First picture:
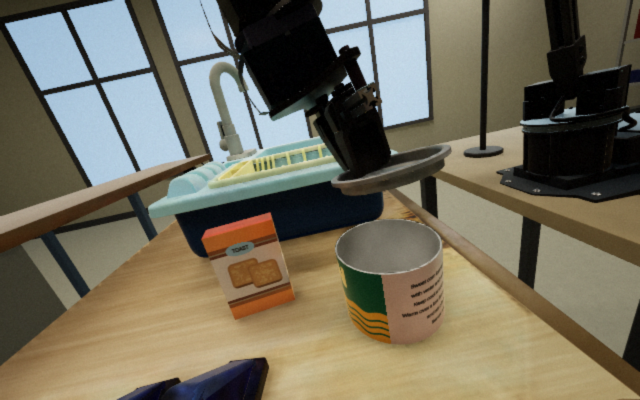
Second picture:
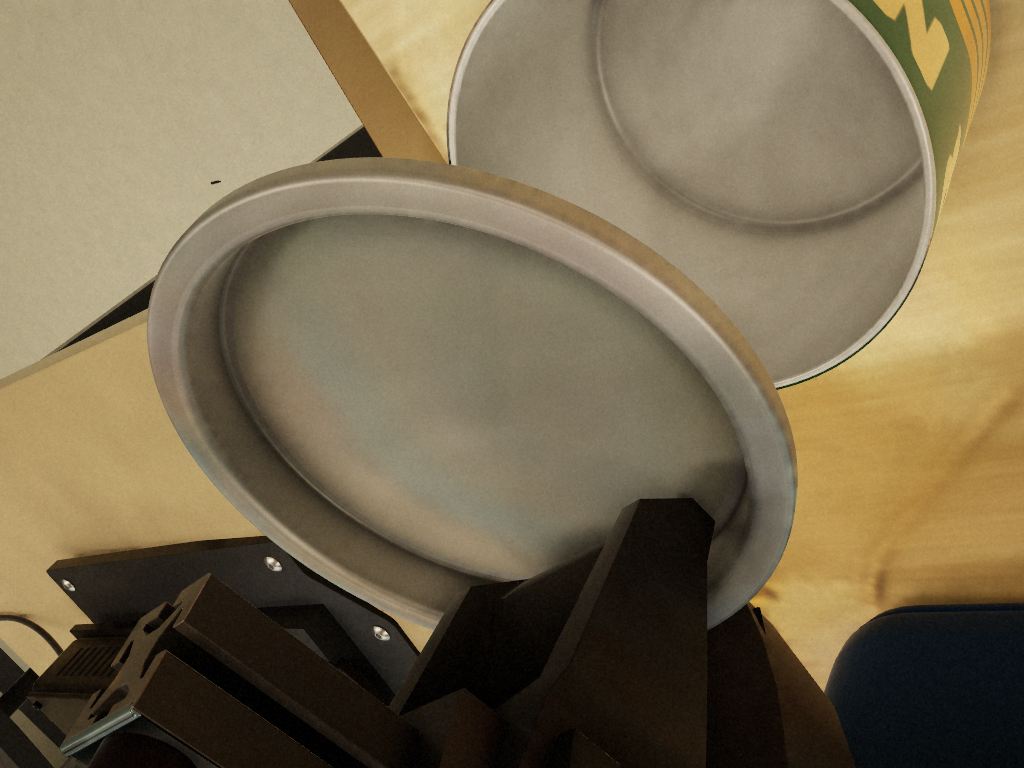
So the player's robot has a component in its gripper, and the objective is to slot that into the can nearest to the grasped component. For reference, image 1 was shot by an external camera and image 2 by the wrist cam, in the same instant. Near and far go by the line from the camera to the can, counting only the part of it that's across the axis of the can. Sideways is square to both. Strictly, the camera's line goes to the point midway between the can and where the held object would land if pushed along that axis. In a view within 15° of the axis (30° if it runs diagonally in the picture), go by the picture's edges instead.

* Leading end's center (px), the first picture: (389, 177)
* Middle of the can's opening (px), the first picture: (385, 241)
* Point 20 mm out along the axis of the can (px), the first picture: (381, 212)
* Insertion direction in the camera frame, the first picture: [0.20, 0.92, 0.33]
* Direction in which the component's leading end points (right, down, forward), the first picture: [0.32, 0.93, 0.19]
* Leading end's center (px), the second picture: (477, 406)
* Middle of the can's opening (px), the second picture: (664, 194)
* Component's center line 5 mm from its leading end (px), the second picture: (462, 439)
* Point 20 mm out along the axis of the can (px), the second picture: (603, 275)
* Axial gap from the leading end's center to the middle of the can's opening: 39.9 mm
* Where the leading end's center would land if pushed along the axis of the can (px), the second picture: (620, 225)
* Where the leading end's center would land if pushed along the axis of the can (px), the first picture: (396, 237)

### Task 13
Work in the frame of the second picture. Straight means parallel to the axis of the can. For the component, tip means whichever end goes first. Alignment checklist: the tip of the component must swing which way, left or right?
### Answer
right

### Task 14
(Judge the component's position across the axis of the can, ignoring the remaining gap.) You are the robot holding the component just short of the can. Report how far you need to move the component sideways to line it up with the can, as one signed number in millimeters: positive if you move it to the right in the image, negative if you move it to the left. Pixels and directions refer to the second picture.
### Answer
+2.1 mm

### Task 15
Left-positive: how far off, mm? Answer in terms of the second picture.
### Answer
2.1 mm

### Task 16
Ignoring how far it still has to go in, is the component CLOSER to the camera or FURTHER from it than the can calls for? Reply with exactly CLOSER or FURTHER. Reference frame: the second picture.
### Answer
FURTHER

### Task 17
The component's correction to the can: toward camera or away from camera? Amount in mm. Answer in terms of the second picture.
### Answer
Toward camera, 8.1 mm.
